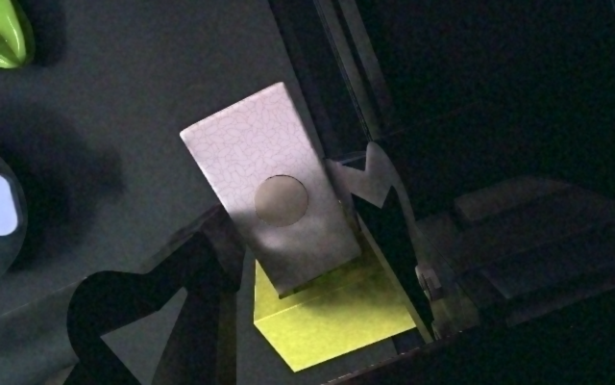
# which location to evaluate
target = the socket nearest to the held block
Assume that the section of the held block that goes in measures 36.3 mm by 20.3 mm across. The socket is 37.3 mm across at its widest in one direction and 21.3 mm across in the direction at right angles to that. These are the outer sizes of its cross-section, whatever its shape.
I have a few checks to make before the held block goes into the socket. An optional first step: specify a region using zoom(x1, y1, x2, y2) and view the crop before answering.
zoom(170, 60, 450, 340)
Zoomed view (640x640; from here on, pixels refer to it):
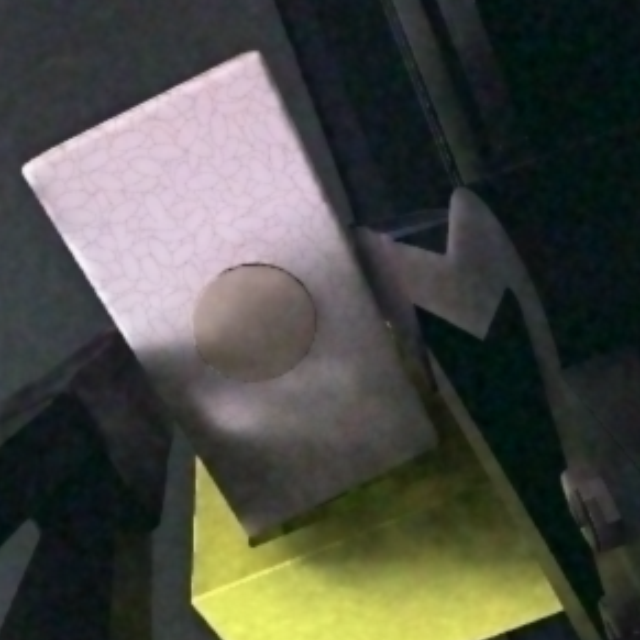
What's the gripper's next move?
Swing the held block's rear end 8.8° toward the camera, pivoting on its leading end. Roll it 6.9° clockwise, as seen from its rear end. Shift the held block 2 mm away from the camera. Then guide it straight in.
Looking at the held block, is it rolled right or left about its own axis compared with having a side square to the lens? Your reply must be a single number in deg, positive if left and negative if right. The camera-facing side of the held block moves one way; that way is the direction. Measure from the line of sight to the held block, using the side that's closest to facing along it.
4.4
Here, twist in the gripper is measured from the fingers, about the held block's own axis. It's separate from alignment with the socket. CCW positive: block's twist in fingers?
+4.8°
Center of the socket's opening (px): (337, 468)
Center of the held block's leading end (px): (335, 462)
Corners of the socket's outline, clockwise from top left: (244, 466), (415, 395), (445, 470), (248, 549)
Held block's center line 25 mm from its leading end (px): (275, 350)
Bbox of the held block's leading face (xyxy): [241, 393, 443, 542]
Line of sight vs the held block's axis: 57.3°
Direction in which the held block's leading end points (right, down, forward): [0.42, 0.84, 0.35]
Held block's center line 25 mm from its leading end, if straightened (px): (277, 361)
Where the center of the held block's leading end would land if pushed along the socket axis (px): (341, 474)
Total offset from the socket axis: 2 mm
